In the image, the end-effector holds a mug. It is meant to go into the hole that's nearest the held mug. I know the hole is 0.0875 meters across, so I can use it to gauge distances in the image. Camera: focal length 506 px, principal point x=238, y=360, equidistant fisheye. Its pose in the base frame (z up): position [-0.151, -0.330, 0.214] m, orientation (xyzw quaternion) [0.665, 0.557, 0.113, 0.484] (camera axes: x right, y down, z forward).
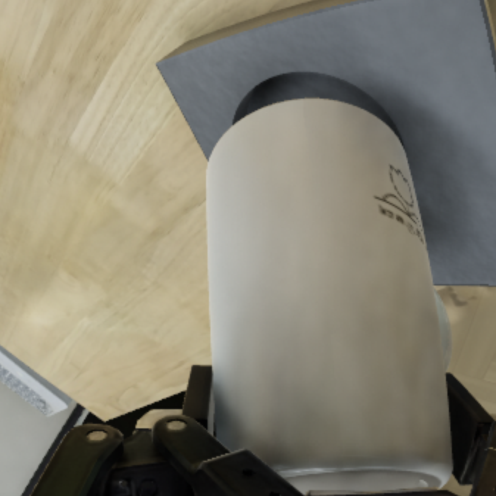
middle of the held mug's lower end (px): x=307, y=179
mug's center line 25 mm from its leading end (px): x=312, y=223
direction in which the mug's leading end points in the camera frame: [0.00, -0.89, 0.45]
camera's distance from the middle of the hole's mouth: 24.8 cm
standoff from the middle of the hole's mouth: 33.4 mm
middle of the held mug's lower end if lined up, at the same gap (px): x=293, y=193
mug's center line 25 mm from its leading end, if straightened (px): x=288, y=214
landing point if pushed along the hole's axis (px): x=328, y=142
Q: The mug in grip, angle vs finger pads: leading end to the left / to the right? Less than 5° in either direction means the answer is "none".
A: none
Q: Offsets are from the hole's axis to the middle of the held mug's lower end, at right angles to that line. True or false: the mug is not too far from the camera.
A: True
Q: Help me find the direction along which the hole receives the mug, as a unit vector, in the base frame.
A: [0.00, 0.00, -1.00]
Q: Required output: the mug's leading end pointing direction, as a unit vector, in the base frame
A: [-0.25, -0.31, -0.92]
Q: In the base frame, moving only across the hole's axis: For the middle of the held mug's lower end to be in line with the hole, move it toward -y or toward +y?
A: -y
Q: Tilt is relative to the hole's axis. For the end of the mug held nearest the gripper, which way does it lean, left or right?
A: right
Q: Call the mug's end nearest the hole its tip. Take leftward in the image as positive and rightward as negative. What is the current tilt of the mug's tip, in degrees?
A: 24°
